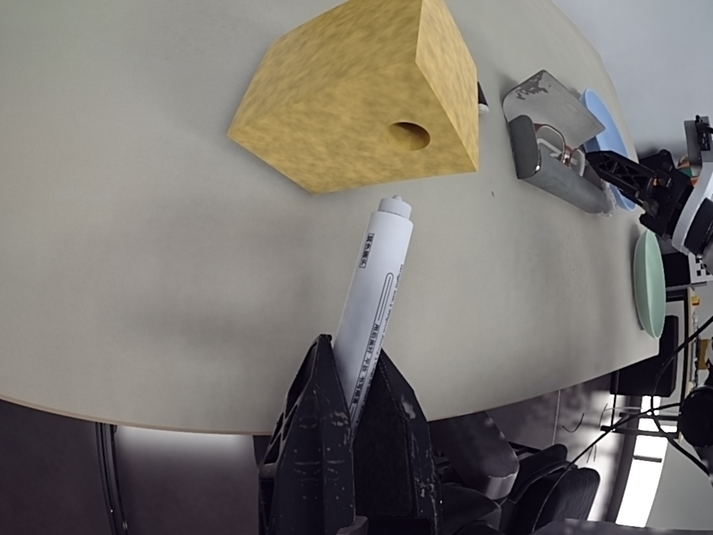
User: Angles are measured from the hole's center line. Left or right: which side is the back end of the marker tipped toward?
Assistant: Left
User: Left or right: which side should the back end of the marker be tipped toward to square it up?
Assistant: Right
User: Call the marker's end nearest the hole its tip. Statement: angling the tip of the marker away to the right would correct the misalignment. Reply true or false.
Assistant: false
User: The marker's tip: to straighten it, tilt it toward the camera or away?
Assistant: Away, by 7°.
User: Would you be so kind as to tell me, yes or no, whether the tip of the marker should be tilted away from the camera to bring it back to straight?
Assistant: Yes
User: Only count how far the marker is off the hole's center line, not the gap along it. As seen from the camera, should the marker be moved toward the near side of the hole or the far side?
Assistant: near
